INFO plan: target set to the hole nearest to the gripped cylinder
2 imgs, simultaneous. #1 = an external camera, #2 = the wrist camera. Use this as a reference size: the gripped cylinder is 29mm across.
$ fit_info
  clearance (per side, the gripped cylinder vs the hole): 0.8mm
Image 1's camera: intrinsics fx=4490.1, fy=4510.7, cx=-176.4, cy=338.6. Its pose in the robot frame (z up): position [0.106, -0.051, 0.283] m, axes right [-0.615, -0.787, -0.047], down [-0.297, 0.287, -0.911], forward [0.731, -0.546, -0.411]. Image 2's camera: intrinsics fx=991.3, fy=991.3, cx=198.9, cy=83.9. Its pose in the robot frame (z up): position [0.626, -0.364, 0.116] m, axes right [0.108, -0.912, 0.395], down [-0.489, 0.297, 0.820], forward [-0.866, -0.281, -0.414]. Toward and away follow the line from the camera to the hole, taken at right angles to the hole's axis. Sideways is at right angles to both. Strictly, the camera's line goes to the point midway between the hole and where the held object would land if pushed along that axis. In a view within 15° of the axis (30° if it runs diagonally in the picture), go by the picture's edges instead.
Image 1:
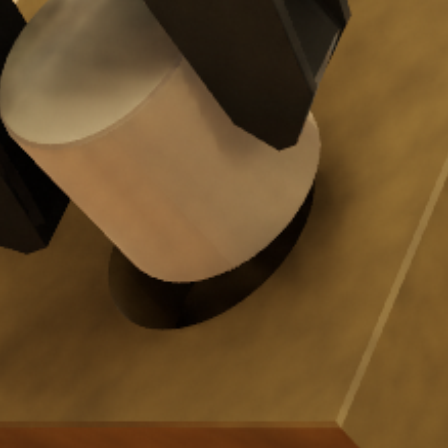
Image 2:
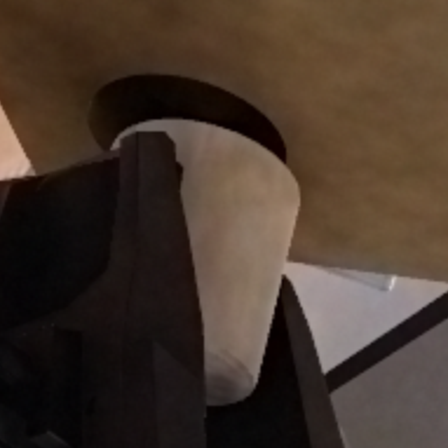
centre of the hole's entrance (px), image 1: (209, 229)
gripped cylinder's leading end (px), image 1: (223, 189)
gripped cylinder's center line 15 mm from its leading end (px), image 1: (159, 120)
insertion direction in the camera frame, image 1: [0.59, 0.57, 0.57]
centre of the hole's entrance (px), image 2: (185, 140)
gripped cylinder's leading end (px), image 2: (205, 173)
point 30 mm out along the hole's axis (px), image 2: (129, 323)
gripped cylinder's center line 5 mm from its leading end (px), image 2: (196, 202)
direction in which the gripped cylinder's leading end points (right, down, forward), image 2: [0.26, -0.78, 0.57]
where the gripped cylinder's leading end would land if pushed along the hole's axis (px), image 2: (211, 154)
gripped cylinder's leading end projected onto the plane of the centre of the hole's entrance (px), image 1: (238, 205)
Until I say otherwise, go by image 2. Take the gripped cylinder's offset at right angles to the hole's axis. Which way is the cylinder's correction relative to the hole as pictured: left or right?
Left
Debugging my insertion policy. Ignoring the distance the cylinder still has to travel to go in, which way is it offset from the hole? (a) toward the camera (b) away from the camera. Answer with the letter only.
b
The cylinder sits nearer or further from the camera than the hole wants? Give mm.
Further, 2 mm.
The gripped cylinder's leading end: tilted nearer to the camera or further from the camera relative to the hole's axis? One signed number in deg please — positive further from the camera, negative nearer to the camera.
-2.0
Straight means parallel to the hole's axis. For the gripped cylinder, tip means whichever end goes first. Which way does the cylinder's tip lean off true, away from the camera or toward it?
Toward
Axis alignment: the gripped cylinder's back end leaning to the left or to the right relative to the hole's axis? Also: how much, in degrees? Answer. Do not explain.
1.3 deg left
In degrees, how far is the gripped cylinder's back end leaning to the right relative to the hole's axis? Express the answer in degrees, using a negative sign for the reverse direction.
-1.3
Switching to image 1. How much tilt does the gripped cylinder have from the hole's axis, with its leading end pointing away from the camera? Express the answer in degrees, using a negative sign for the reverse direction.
2.3
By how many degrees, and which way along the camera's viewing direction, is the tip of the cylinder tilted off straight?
2.3° away from the camera
